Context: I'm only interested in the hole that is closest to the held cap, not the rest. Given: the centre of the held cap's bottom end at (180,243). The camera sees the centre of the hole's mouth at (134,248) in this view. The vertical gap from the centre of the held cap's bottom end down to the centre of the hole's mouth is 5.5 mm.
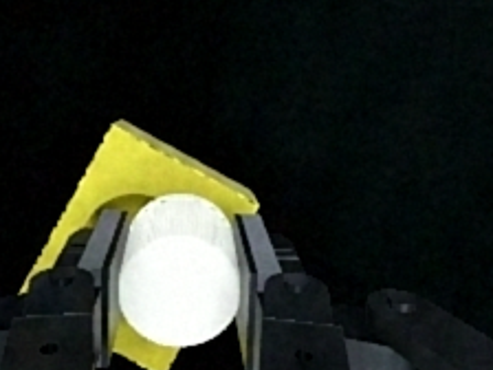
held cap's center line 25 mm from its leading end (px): (179,294)
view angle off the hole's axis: 16.3°
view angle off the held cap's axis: 27.3°
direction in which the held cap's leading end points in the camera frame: [-0.01, -0.23, 0.97]
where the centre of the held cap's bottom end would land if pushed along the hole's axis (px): (181,237)
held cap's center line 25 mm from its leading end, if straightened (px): (179,271)

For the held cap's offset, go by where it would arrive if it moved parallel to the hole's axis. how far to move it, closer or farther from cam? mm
farther, 5.7 mm

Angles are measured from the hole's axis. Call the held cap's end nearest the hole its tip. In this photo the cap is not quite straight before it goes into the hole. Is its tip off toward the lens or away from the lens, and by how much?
Toward the lens, 12.1°

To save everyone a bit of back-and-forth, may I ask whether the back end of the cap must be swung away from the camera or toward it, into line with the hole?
Toward

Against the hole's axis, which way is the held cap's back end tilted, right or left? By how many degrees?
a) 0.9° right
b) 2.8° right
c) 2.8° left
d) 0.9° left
b

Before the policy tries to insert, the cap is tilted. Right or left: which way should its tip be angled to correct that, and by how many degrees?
Right, 2.8 degrees
